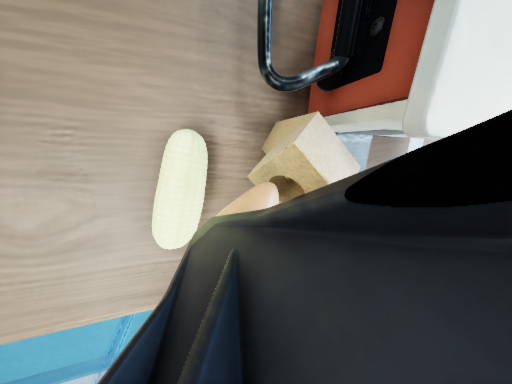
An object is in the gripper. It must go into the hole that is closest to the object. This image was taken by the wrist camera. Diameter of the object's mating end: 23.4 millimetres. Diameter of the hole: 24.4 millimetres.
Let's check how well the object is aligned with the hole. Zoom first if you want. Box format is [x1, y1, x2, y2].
[220, 90, 360, 230]
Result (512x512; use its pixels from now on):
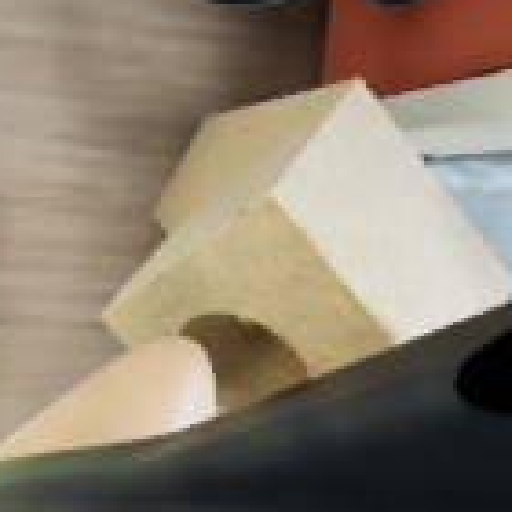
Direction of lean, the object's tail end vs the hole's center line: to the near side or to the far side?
far side
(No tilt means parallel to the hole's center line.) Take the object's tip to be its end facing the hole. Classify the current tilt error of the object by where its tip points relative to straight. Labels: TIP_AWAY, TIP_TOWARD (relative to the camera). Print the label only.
TIP_TOWARD
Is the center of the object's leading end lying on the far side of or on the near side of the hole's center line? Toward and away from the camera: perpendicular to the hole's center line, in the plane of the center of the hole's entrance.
near side
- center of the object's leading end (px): [191, 345]
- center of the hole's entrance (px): [240, 371]
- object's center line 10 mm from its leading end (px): [158, 400]
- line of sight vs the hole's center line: 51°
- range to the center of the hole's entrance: 10.3 cm
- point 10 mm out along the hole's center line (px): [214, 412]
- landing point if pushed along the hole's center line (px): [225, 298]
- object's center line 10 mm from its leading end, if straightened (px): [156, 393]
